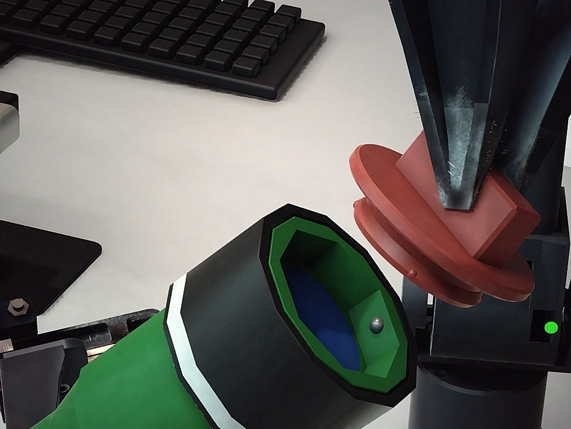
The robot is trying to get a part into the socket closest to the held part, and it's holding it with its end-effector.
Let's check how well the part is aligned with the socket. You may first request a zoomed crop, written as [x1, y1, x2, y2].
[220, 129, 520, 429]
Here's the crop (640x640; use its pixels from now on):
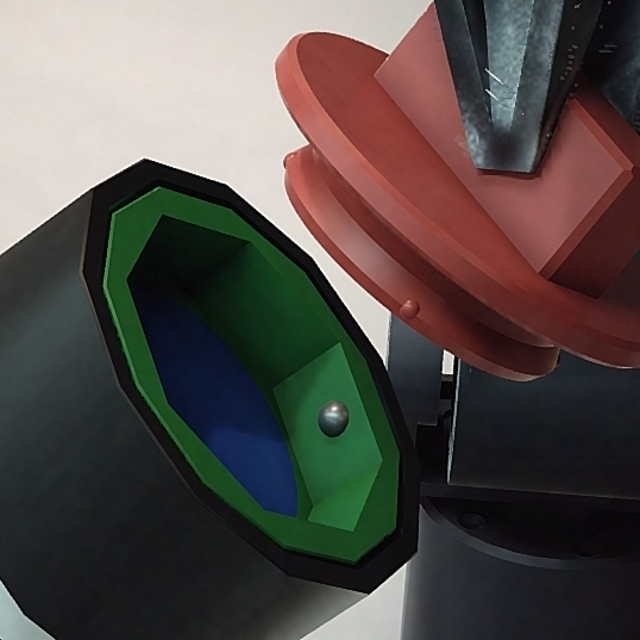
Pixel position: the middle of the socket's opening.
(257, 372)
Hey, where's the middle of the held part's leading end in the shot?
(413, 271)
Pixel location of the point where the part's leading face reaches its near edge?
(365, 294)
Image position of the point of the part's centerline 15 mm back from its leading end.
(489, 178)
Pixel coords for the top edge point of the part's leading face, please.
(283, 160)
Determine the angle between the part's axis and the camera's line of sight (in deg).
74°
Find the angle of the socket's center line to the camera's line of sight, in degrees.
61°
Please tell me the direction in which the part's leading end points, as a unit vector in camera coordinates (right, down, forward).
[-0.59, 0.75, 0.29]
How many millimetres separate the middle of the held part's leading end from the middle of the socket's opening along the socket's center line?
25.6 mm
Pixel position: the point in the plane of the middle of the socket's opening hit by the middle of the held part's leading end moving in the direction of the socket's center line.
(260, 377)
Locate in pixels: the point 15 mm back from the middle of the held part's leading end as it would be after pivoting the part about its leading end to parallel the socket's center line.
(506, 207)
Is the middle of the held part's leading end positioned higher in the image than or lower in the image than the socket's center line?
Lower
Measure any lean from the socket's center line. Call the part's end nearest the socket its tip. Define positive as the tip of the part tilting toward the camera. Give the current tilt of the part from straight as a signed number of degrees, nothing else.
10
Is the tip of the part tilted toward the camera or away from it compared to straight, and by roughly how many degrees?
Toward the camera, 10°
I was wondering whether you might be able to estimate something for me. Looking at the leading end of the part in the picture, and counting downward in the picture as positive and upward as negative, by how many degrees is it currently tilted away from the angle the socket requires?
+16°
